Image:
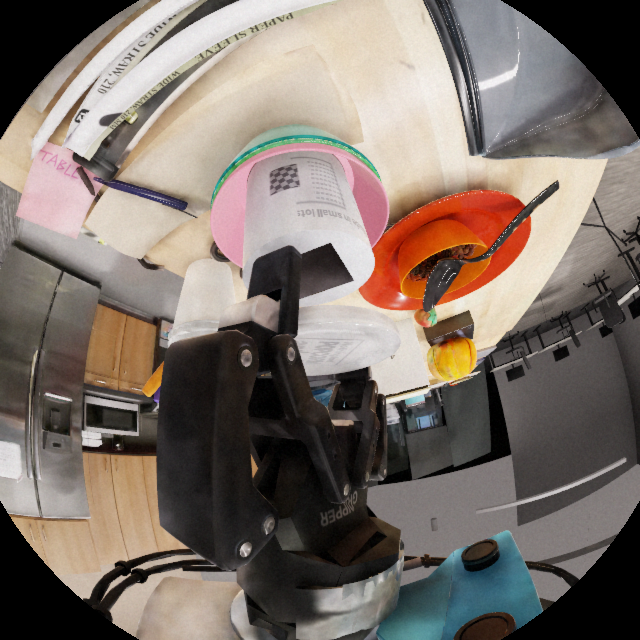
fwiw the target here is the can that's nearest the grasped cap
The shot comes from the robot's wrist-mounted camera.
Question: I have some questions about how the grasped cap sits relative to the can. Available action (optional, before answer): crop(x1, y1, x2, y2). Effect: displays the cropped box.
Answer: crop(150, 160, 440, 450)
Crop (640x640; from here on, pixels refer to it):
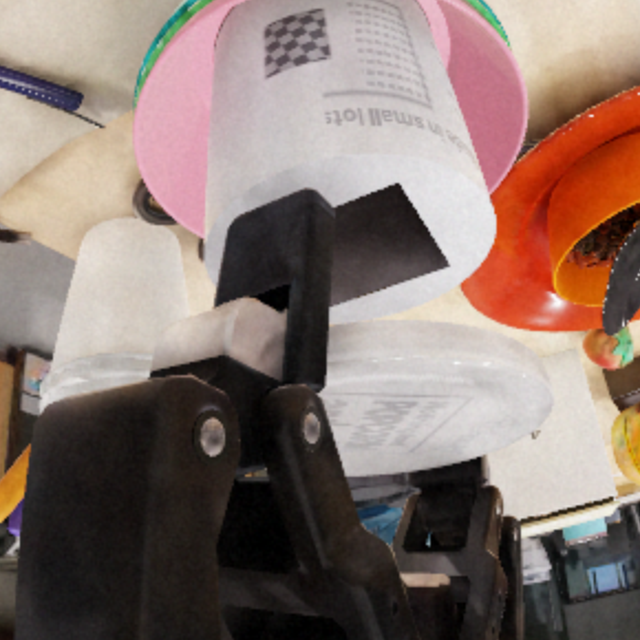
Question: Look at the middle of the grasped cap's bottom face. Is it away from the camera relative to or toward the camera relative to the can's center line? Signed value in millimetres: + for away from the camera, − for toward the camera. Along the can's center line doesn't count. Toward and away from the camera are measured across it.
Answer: 1.2
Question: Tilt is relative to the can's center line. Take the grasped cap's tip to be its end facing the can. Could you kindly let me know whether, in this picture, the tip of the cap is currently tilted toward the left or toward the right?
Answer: The tip is tilted toward the right.
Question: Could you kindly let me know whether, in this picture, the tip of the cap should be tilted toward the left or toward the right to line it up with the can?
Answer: The tip should be tilted toward the left.
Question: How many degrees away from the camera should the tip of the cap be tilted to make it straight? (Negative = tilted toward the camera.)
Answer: -2°
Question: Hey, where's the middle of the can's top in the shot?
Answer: [352, 257]
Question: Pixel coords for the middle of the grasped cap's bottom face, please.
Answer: [374, 403]
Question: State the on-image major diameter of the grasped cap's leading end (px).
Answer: 348
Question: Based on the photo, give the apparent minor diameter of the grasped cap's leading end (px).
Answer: 130
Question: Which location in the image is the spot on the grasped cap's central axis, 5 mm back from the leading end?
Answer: [375, 424]
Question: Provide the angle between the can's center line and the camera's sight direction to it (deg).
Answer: 56
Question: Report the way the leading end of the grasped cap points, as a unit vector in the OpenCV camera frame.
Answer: [-0.07, -0.90, 0.43]
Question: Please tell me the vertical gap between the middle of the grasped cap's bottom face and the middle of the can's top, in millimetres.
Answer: 38.5
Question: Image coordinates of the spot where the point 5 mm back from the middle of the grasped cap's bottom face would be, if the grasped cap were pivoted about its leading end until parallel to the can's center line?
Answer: [377, 424]
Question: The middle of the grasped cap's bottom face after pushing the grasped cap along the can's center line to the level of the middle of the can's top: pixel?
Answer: [350, 260]
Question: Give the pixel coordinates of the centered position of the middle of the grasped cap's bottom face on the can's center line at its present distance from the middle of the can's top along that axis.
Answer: [376, 401]
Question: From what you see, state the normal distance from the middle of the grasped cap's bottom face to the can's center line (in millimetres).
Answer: 1.3
